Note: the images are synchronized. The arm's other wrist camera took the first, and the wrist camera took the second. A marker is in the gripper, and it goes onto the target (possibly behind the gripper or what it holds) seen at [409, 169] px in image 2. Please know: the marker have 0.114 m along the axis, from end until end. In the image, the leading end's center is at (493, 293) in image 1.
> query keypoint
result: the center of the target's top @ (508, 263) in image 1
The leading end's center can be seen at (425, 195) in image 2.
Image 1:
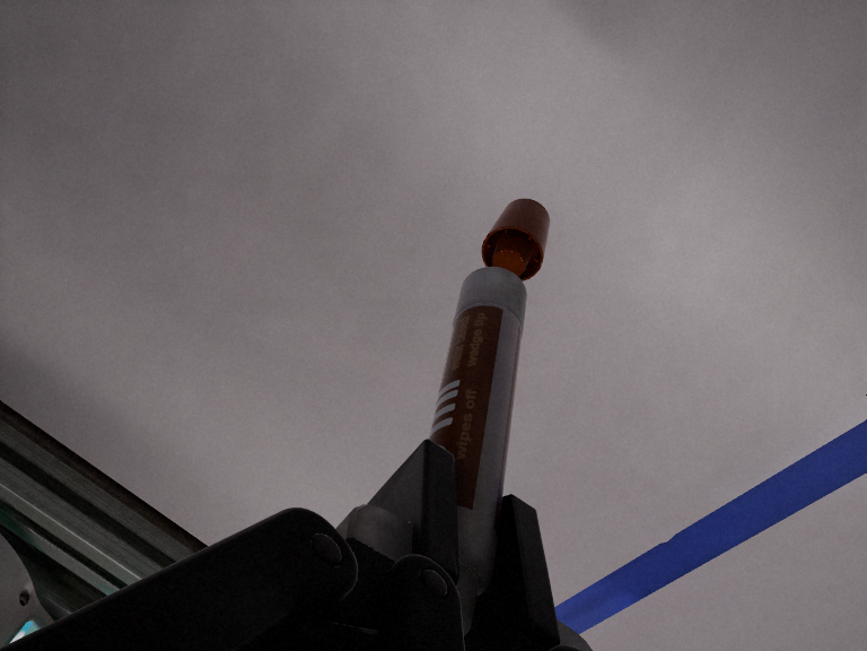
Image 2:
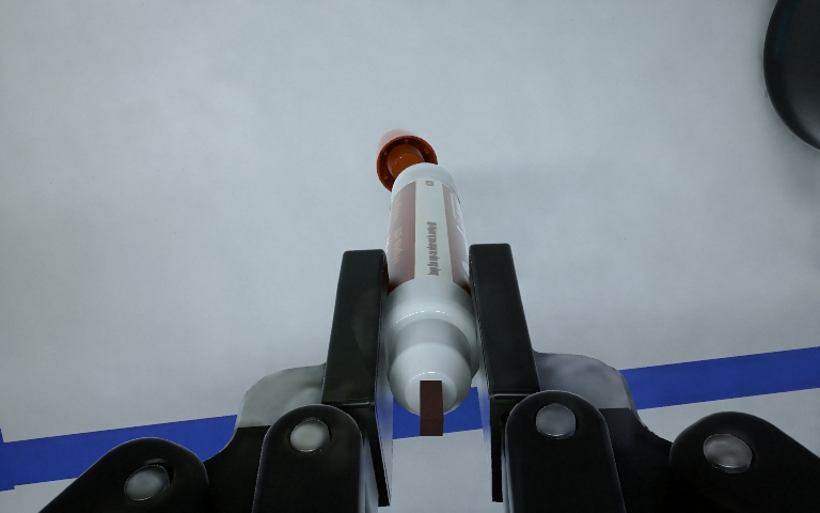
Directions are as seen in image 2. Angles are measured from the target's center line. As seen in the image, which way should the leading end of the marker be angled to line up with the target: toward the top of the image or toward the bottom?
bottom

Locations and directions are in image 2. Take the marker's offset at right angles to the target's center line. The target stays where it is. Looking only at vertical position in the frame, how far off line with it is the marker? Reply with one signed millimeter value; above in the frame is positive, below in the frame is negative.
-2 mm

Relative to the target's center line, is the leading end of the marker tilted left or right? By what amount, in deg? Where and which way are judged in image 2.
Right, 7.1°
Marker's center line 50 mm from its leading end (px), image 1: (471, 423)
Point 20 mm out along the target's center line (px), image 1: (493, 299)
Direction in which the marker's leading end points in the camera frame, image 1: [0.15, -0.60, 0.79]
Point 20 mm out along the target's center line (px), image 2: (417, 185)
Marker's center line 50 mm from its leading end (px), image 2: (426, 260)
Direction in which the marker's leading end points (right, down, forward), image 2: [0.01, -0.34, 0.94]
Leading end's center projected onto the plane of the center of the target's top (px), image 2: (415, 177)
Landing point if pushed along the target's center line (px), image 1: (509, 255)
